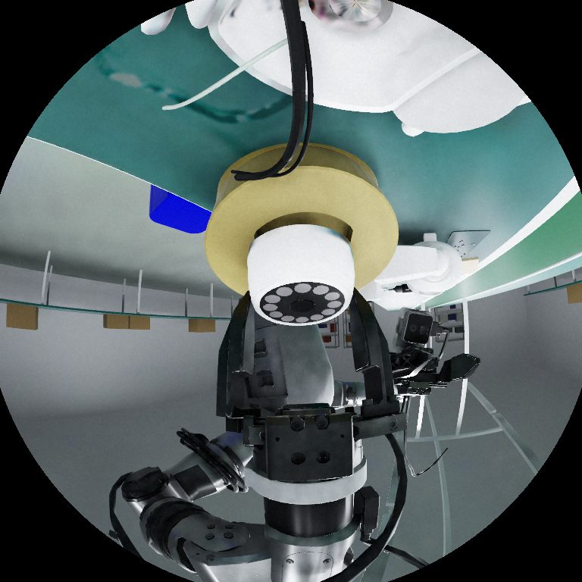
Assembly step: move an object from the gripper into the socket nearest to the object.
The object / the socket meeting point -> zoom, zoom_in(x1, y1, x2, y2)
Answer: zoom_in(240, 160, 460, 380)
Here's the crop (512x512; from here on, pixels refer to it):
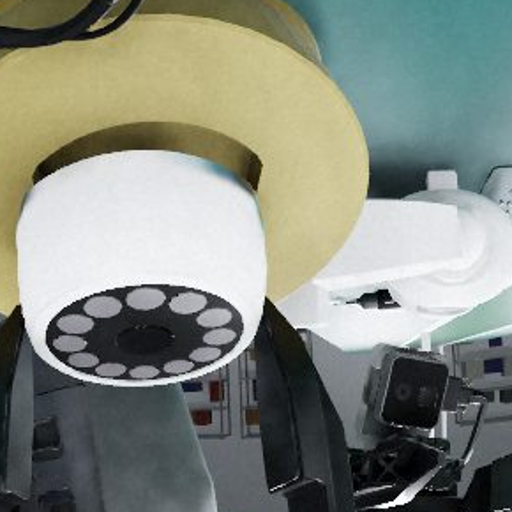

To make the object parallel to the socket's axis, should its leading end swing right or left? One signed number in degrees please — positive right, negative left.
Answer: -1
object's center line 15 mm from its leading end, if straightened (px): [142, 296]
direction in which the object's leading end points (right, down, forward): [-0.03, -0.84, 0.54]
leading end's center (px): [139, 255]
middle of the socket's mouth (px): [148, 231]
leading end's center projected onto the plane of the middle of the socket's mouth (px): [137, 234]
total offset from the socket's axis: 4 mm
